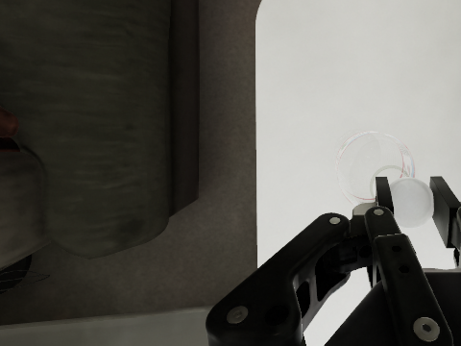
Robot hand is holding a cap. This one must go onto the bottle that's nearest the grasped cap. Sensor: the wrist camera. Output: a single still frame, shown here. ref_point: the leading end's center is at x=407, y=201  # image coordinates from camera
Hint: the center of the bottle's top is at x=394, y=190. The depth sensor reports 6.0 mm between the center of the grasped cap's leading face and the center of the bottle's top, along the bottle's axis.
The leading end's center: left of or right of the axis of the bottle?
right
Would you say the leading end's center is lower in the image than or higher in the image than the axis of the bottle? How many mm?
lower, 4.8 mm
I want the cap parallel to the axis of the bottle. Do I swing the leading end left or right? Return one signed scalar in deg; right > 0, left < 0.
-8
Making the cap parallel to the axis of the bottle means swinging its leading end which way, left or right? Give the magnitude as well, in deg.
left, 8°
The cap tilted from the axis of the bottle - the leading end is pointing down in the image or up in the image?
down
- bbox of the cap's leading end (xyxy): [383, 176, 431, 225]
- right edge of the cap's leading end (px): x=431, y=200
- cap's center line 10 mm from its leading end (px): x=410, y=203
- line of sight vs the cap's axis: 11°
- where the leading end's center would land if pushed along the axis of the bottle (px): x=404, y=198
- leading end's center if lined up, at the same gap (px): x=397, y=193
